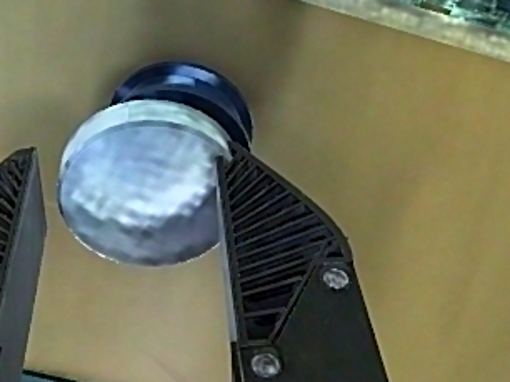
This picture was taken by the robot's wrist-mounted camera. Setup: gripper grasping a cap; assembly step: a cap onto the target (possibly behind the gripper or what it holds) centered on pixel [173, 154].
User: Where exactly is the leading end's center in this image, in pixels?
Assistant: (150,174)

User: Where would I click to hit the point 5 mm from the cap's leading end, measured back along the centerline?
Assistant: (150,187)

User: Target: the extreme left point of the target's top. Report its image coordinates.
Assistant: (99,136)

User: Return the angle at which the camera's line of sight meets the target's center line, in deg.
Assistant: 39°

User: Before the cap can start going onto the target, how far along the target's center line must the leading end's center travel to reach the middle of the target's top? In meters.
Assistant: 0.009 m

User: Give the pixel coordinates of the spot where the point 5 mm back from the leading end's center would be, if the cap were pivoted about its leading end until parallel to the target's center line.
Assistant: (147,187)

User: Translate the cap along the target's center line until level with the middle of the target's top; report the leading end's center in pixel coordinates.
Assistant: (155,152)

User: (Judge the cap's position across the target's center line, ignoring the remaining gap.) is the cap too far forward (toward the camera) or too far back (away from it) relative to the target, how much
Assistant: too far back, 1 mm

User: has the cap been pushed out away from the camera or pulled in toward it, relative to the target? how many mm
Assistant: pushed out away from the camera, 1 mm

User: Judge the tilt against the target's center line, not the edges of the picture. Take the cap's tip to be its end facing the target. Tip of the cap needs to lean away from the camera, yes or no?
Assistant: No

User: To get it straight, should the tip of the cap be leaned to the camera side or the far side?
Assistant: Lean it 2° to the camera side.

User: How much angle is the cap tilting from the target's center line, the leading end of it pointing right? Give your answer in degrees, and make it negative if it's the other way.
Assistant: -9

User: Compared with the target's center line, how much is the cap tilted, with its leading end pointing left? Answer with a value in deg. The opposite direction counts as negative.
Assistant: 9
